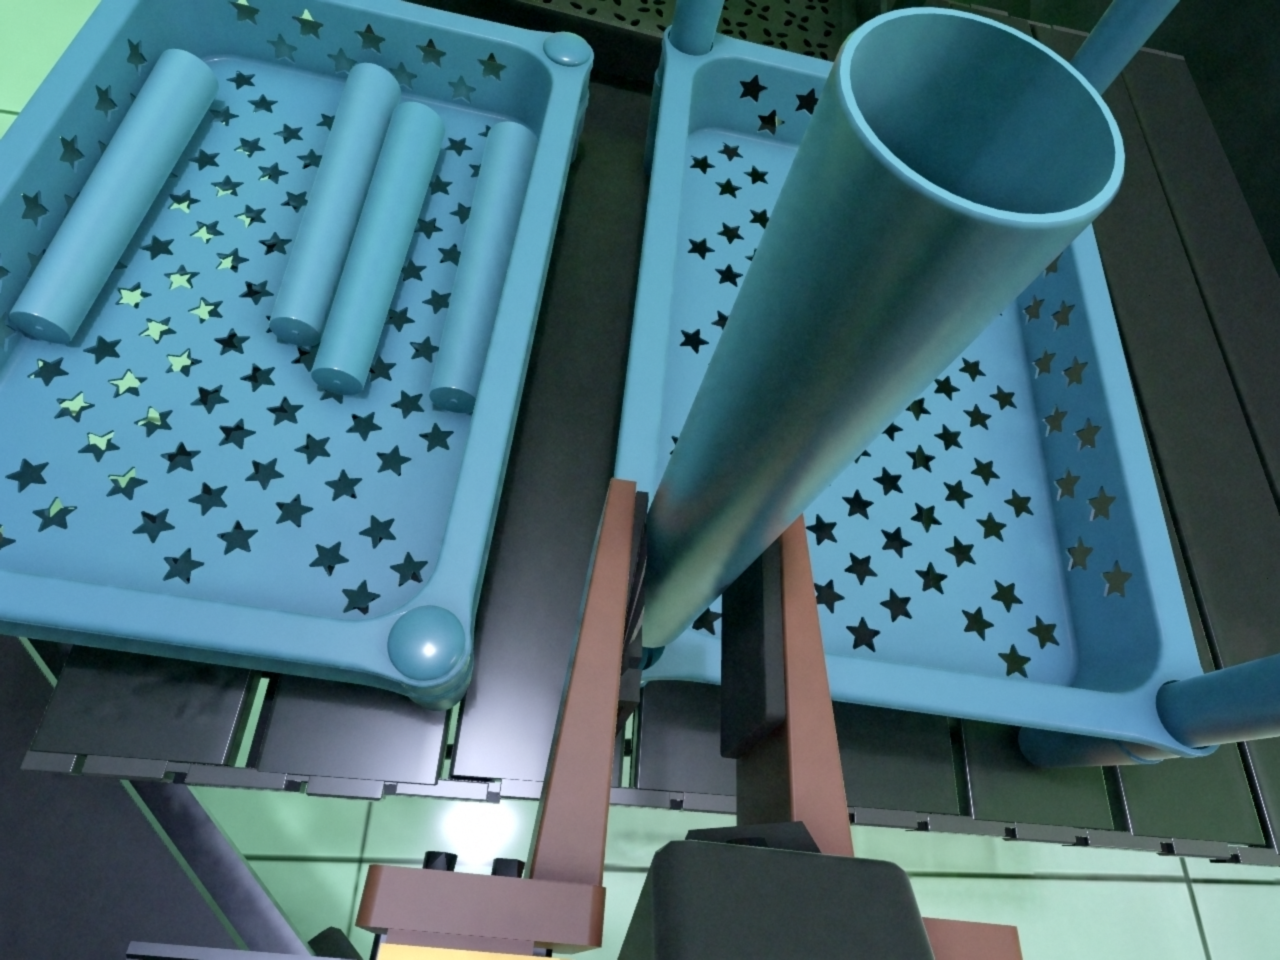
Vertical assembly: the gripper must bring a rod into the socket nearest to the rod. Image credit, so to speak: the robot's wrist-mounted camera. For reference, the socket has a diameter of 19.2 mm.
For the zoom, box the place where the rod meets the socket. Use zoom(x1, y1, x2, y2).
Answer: zoom(510, 450, 810, 750)
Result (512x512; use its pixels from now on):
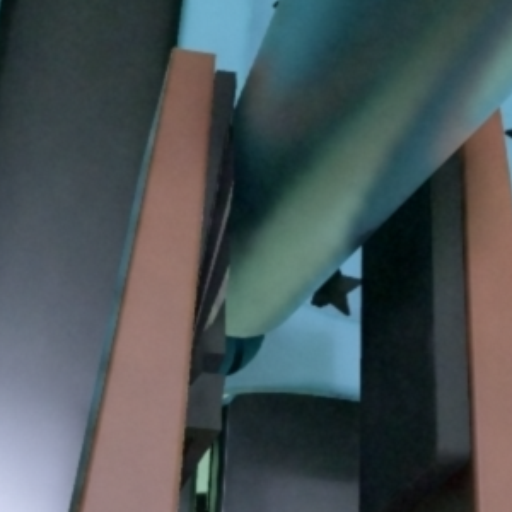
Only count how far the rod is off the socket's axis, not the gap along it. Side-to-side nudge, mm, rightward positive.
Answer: 1.2 mm
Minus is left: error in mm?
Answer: -1.2 mm
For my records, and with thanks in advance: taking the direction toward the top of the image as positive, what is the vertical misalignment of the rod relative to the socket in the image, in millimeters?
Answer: -3.1 mm
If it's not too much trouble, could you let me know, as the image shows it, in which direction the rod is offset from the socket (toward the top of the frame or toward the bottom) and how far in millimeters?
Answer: Toward the bottom of the frame, 3.1 mm
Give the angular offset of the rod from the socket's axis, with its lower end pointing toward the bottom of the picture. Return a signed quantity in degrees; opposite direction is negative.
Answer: -1
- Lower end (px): [238, 273]
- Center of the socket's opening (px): [205, 316]
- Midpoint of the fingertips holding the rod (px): [307, 144]
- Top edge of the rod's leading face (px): [238, 209]
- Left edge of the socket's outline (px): [143, 313]
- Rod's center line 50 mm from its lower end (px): [330, 134]
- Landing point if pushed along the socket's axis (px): [197, 335]
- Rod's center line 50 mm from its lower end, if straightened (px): [333, 126]
